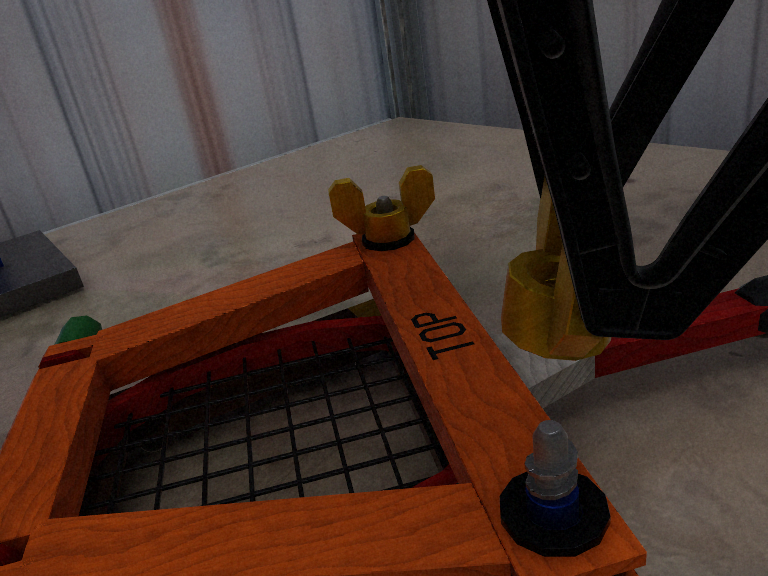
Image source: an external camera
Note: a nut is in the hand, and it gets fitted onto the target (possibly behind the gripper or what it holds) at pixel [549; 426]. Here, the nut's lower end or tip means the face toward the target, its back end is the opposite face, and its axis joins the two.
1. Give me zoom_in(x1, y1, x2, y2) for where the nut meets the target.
zoom_in(410, 150, 720, 460)
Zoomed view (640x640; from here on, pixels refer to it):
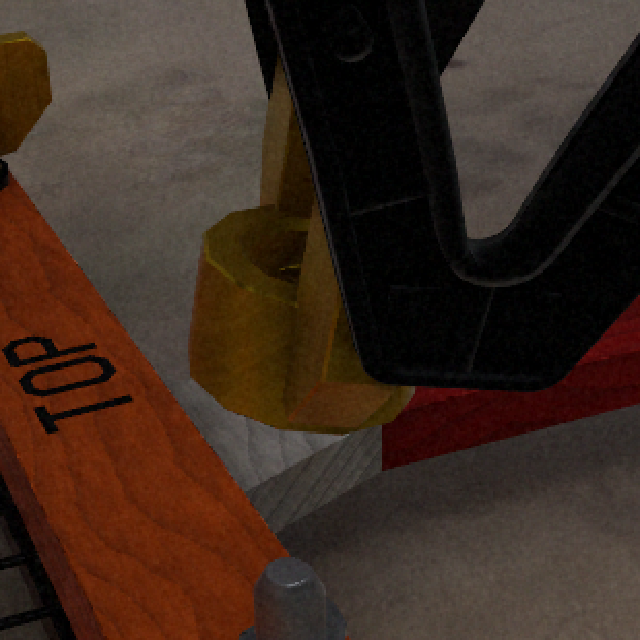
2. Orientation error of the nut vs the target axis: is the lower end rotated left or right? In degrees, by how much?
Left, 10°
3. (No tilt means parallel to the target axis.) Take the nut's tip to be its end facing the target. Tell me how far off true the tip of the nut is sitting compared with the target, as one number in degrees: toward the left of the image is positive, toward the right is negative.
10°
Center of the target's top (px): (288, 570)
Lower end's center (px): (297, 374)
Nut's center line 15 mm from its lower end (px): (321, 243)
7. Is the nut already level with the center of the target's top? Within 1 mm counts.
No
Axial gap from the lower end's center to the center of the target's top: 0.026 m
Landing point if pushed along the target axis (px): (303, 576)
